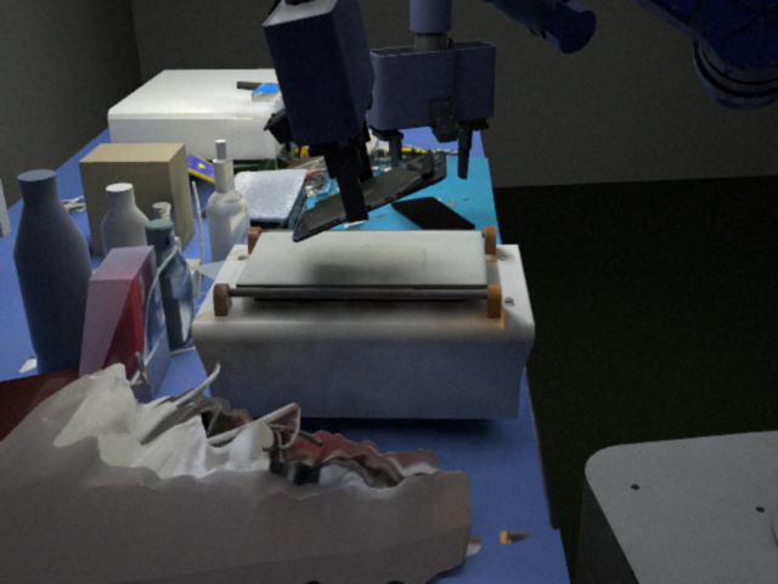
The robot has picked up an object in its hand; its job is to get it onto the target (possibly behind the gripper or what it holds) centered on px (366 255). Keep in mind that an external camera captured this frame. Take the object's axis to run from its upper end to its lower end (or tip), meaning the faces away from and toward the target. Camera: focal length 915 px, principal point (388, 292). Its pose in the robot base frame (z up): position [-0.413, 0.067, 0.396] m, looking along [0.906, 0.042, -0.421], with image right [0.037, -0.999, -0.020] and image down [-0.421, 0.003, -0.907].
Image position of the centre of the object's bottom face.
(370, 198)
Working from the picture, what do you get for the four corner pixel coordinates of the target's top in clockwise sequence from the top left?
(260, 230), (482, 230), (489, 284), (234, 284)
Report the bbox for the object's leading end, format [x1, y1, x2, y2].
[292, 152, 447, 246]
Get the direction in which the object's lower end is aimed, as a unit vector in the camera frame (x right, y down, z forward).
[0.43, 0.80, 0.41]
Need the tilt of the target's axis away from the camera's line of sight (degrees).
67°
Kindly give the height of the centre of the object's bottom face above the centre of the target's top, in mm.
52.8 mm
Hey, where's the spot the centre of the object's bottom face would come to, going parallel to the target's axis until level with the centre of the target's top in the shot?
(372, 260)
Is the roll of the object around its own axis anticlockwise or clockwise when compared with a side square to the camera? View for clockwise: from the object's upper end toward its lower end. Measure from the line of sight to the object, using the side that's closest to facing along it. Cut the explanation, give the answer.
clockwise
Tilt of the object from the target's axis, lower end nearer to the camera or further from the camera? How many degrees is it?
further, 1°
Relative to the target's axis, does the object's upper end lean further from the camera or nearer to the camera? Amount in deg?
nearer, 1°
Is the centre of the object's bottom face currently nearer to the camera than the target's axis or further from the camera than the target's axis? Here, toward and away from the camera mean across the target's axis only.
nearer
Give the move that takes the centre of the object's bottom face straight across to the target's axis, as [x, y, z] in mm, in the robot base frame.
[10.7, 5.3, 0.0]
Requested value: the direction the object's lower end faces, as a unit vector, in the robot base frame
[0.05, -0.41, -0.91]
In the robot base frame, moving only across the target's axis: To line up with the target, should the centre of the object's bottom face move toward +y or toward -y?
+y
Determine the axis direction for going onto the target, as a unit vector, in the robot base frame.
[0.00, 0.00, -1.00]
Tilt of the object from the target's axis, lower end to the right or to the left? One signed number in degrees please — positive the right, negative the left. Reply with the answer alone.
+25
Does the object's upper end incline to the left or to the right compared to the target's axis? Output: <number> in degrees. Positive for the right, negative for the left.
-25
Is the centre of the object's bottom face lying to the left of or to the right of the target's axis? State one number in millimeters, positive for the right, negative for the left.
+4.6
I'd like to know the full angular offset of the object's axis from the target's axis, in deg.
25°
